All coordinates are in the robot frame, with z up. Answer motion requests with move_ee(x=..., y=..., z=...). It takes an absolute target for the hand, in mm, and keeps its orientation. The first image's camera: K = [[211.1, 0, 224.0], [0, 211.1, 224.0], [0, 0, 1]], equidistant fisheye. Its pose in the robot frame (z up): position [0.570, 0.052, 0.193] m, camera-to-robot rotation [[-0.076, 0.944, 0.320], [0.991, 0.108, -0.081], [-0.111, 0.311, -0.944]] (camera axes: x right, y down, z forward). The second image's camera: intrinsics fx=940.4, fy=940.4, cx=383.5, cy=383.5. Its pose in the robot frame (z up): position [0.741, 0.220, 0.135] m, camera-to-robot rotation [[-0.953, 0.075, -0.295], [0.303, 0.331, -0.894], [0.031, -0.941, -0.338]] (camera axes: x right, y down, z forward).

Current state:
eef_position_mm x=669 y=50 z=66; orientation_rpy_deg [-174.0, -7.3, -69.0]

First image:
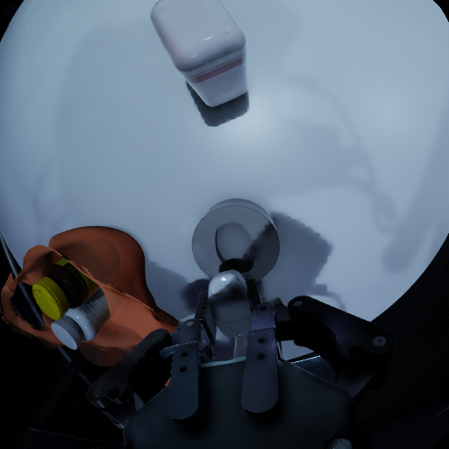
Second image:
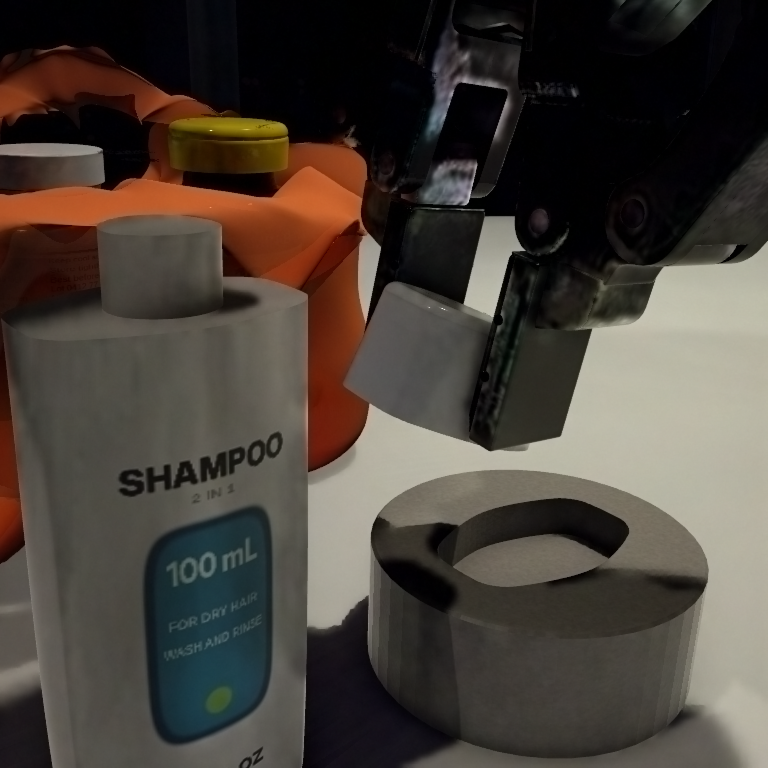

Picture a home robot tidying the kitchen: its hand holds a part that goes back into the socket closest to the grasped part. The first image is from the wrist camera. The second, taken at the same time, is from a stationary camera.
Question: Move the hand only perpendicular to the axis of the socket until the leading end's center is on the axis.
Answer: move_ee(x=642, y=47, z=66)
